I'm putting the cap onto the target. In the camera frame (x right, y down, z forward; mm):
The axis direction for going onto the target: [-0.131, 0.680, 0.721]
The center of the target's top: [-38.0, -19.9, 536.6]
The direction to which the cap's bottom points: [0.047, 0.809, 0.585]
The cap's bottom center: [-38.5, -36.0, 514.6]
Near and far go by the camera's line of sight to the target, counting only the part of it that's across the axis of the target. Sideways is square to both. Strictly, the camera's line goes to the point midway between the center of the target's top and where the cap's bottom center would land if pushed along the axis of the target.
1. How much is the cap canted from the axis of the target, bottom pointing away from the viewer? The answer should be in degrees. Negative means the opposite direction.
-11

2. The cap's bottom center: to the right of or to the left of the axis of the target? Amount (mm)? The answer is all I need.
3.9 mm left

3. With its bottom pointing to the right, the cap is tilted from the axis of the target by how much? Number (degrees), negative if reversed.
10

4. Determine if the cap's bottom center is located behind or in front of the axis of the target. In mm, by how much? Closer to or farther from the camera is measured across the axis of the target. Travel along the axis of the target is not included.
3.5 mm in front
